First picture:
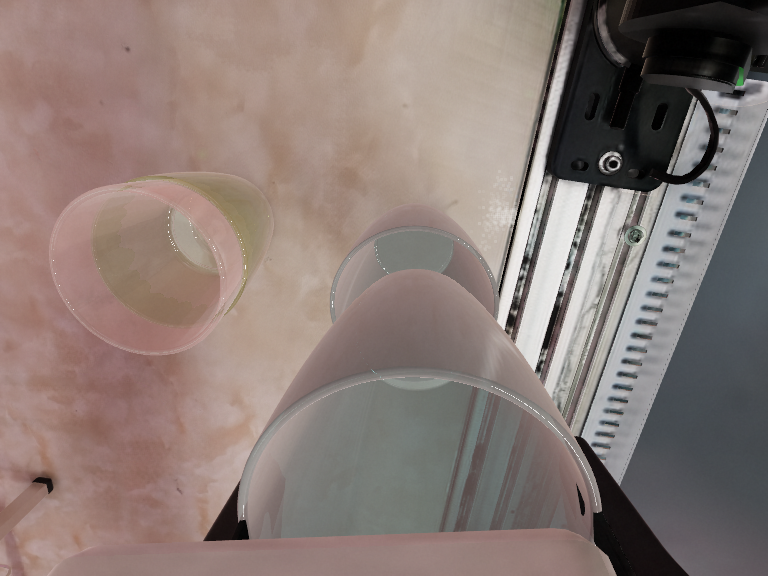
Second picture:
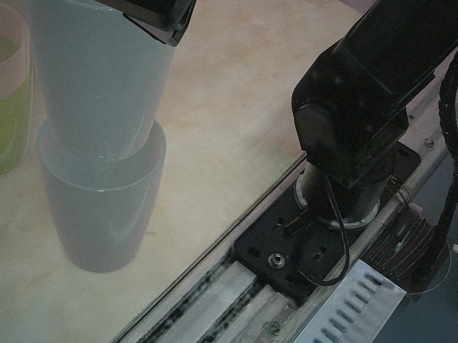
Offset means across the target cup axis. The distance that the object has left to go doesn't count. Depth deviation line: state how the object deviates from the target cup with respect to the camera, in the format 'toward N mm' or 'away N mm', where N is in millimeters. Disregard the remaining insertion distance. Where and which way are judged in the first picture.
away 3.9 mm

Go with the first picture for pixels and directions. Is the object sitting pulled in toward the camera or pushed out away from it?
Pushed out away from the camera, 3.9 mm.

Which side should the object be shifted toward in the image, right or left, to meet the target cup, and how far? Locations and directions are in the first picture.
Left, 1.0 mm

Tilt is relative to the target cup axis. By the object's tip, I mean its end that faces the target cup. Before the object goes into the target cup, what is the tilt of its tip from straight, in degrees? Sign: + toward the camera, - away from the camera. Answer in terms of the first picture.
-2.9°

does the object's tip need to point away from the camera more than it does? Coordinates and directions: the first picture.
no
